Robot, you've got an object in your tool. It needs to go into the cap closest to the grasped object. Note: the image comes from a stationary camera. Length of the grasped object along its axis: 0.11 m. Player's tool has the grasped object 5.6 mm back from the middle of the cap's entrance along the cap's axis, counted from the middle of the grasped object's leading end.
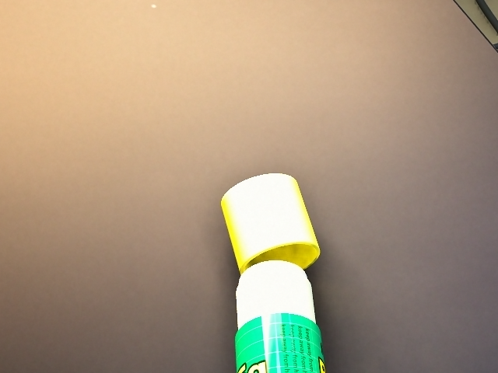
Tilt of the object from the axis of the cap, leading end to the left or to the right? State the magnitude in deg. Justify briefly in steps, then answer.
Leading end at [272, 280]
30 mm back along its center line: [279, 351]
If it were straight, that would be at [296, 357]
The difference has a component of 14.3 px to the left
At about 2.91 px/mm, that's 14.3 / 2.91 = 4.9 mm
Its tail end leans asin(4.9 / 30) = 9° that way, so its leading end points to the right
Answer: right, 9 degrees

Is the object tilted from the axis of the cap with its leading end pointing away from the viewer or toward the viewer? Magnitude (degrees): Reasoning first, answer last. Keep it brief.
If it were straight, the object would be seen about 68° from end-on
It's seen about 53° from end-on
Its tail end leans 68 - 53 = 15° toward the viewer, so its leading end points away from the viewer
Answer: away, 15 degrees

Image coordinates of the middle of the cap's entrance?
[280, 262]

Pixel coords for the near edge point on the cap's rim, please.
[275, 247]

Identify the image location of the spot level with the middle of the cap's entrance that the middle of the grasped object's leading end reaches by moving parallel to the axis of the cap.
[268, 266]
